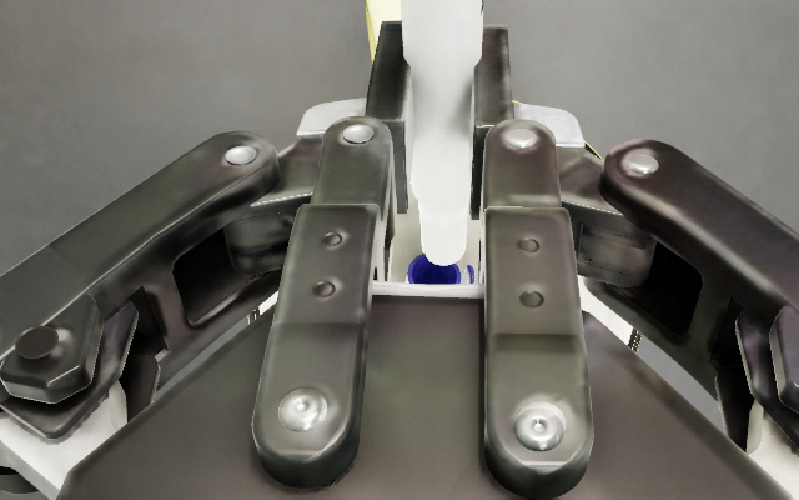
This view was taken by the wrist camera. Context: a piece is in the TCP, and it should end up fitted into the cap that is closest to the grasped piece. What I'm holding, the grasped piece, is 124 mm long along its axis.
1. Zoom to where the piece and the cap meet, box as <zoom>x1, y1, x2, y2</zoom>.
<zoom>370, 130, 580, 340</zoom>
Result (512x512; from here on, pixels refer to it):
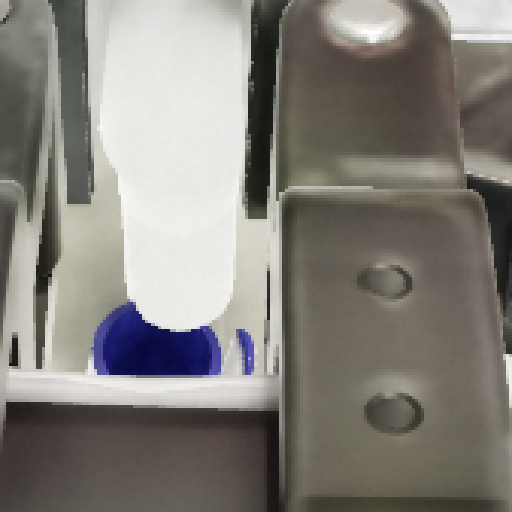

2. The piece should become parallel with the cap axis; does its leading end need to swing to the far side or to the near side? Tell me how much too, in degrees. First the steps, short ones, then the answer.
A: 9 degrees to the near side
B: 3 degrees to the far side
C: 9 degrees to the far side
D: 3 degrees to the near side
Leading end at (179, 283)
30 mm back along its center line: (178, 130)
If it were straight, that would be at (220, 127)
The difference has a component of 11.4 px to the near side
At about 8.3 px/mm, that's 11.4 / 8.3 = 1.4 mm
Its rear end leans asin(1.4 / 30) = 3° that way, so its leading end points to the far side
Final answer: D

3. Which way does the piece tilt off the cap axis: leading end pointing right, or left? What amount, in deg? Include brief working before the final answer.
Leading end at (179, 283)
30 mm back along its center line: (178, 130)
If it were straight, that would be at (220, 127)
The difference has a component of 40.1 px left
At about 10.2 px/mm, that's 40.1 / 10.2 = 3.9 mm
Its rear end leans asin(3.9 / 30) = 7° that way, so its leading end points right
Final answer: 7 degrees right
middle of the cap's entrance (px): (157, 353)
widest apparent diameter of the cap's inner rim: 110 px
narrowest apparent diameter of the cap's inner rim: 95 px
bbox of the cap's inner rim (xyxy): [103, 306, 211, 402]
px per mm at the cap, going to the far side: 7.3
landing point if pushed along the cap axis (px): (157, 367)
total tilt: 8 degrees
